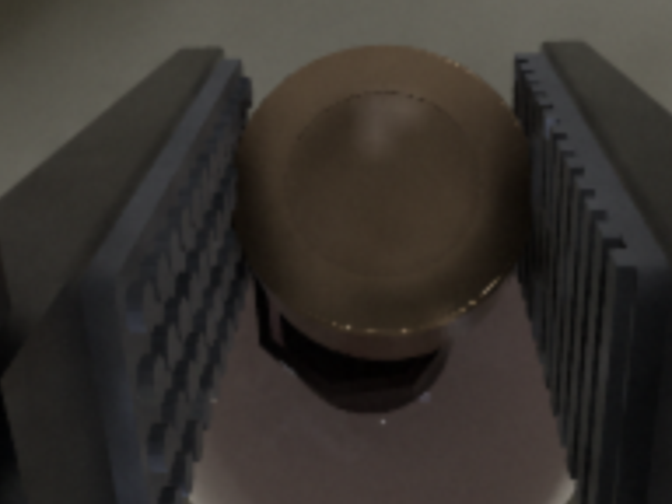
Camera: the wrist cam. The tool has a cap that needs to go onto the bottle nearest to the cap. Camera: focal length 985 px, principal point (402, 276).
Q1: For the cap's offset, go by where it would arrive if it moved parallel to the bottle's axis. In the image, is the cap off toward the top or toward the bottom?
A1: Top

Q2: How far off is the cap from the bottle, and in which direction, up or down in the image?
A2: 6.5 mm up

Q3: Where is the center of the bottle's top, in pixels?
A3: (356, 290)

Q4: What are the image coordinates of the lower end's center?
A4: (385, 227)

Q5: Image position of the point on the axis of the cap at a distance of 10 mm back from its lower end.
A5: (384, 197)

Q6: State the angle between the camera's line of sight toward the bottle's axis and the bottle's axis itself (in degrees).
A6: 13°

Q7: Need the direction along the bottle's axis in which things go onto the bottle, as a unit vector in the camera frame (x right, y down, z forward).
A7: [0.02, 0.23, 0.97]

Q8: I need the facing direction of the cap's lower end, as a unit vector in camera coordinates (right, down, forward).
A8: [0.00, 0.24, 0.97]

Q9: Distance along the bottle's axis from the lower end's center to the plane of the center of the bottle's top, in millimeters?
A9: Can't tell exactly from nearly end-on: roughly 0 to 4 mm. A side view would help.

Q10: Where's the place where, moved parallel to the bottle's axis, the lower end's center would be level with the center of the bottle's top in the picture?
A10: (386, 232)
